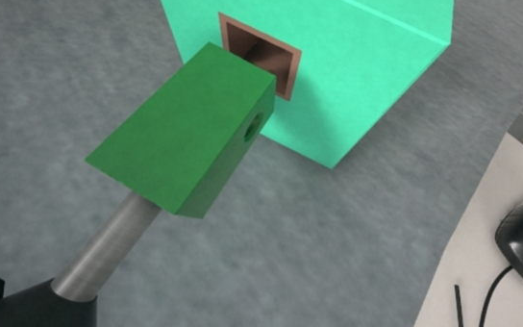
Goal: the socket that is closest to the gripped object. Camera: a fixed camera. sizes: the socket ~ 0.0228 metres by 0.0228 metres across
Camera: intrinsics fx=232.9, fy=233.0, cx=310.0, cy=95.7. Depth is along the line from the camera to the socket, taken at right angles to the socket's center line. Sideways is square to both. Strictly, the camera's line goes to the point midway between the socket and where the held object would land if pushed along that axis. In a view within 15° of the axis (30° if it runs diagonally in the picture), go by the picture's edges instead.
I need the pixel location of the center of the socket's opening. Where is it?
(258, 62)
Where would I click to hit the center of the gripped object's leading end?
(245, 79)
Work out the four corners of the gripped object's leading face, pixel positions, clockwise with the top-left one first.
(208, 40), (277, 75), (274, 111), (221, 82)
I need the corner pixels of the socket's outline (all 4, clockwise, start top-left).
(226, 21), (293, 53), (284, 95), (231, 69)
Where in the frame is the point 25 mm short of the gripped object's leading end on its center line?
(190, 147)
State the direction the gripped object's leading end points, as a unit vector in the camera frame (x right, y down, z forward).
[0.43, -0.74, 0.51]
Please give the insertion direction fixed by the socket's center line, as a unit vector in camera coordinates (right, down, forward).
[0.39, -0.71, 0.58]
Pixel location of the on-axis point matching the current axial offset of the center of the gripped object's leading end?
(244, 79)
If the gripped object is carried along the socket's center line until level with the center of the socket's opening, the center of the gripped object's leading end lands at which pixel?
(259, 62)
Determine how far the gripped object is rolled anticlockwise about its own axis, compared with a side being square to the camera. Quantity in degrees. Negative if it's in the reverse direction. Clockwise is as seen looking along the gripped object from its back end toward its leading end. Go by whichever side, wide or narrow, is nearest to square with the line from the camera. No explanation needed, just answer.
23
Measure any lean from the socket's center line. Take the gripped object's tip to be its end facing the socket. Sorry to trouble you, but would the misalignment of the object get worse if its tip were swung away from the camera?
No
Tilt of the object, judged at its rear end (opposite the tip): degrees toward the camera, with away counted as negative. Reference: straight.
-5°
